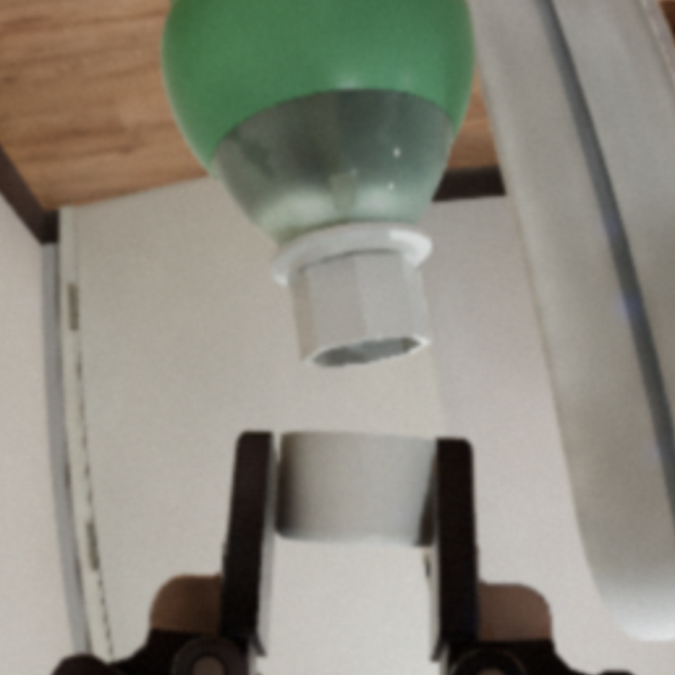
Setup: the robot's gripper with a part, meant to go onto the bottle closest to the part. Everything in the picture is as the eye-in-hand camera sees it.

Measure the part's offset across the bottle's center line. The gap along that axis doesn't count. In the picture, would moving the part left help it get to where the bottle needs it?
No
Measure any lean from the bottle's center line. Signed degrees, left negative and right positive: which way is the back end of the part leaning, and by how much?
-11.9°
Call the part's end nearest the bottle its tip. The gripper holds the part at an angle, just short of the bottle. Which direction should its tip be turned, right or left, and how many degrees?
Left, 11.9 degrees
